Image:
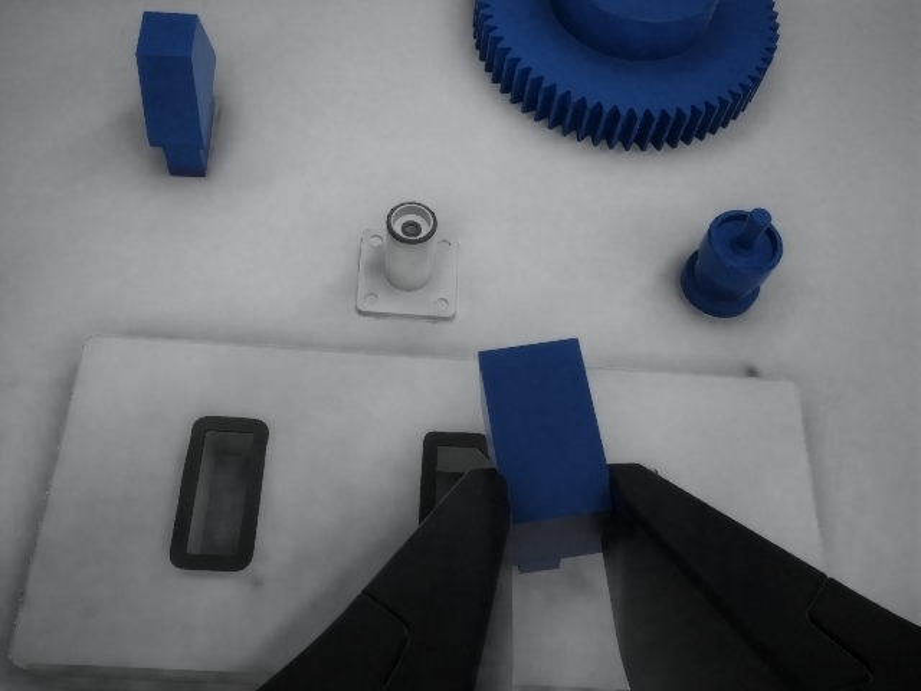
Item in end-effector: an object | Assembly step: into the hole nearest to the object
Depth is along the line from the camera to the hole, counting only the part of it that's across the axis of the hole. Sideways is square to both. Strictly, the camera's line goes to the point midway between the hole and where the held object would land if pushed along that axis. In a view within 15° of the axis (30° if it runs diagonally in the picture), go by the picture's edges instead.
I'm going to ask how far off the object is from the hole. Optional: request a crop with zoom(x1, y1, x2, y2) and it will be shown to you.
zoom(350, 340, 660, 650)
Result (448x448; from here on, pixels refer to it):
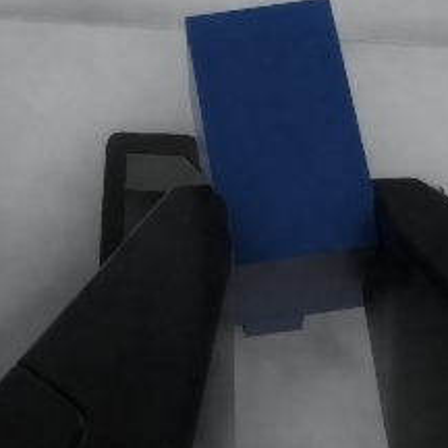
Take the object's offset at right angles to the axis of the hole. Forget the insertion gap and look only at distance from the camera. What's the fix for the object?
Move it away from the camera.
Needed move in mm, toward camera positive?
-1 mm
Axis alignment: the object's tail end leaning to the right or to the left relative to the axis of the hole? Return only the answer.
left
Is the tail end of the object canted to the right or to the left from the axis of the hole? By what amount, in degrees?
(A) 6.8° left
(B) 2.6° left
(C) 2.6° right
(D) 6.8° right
A
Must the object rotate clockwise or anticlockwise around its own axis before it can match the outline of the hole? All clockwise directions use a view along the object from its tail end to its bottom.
clockwise
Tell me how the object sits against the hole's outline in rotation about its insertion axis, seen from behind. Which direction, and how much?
Counterclockwise, 8.1 degrees
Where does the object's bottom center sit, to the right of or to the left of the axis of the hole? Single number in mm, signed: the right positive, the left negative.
9
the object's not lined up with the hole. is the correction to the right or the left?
to the left
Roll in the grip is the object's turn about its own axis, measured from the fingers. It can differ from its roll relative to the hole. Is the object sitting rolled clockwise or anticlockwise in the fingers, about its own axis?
anticlockwise
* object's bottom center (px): [270, 239]
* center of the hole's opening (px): [169, 235]
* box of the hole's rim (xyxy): [122, 152, 215, 322]
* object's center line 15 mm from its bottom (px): [275, 182]
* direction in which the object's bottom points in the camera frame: [0.04, 0.47, 0.88]
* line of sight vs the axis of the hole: 19.4°
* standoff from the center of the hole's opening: 13 mm
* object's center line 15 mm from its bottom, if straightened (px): [298, 183]
